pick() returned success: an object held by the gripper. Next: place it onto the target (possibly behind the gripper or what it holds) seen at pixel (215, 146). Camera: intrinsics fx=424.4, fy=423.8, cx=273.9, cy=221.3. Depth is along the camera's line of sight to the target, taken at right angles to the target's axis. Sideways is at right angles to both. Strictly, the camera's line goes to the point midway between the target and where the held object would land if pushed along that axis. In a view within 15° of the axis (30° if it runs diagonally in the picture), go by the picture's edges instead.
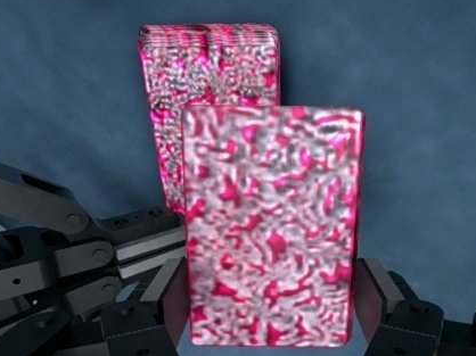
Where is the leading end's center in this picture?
(275, 234)
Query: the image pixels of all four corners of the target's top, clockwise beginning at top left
(137, 41), (277, 39), (282, 234), (168, 228)
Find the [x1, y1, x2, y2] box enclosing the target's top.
[137, 39, 282, 234]
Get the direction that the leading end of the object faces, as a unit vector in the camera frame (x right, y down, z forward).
[0.00, -0.28, 0.96]
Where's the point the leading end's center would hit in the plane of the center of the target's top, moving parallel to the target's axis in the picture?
(291, 180)
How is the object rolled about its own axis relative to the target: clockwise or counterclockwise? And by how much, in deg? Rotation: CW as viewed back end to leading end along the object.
clockwise, 1.1°
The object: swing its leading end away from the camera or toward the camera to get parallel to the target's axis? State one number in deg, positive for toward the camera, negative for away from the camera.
14.9
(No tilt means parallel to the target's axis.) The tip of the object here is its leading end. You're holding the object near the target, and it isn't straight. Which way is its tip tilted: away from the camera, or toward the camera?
away
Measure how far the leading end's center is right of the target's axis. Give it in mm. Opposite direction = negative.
37.9
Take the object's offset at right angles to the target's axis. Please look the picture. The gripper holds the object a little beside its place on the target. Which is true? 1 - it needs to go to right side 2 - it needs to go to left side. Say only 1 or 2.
2
